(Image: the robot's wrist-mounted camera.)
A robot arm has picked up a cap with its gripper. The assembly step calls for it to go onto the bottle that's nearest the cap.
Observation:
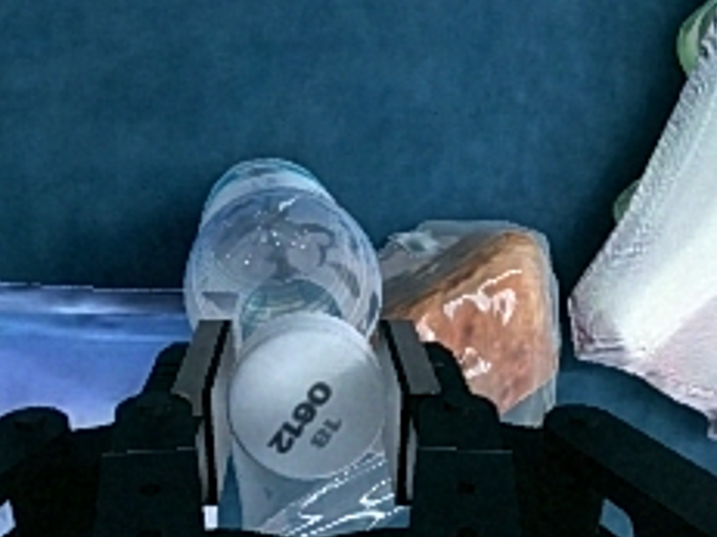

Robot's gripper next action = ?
Swing the cap's tail end 4° right and 6° away from the camera, pivoting on its leading end. Then push it straight on.
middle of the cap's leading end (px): (305, 382)
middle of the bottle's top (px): (295, 345)
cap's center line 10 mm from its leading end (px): (306, 397)
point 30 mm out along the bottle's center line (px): (308, 397)
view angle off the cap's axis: 18°
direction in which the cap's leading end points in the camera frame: [-0.03, -0.16, 0.99]
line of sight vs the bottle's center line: 21°
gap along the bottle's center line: 23.1 mm
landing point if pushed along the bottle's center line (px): (296, 344)
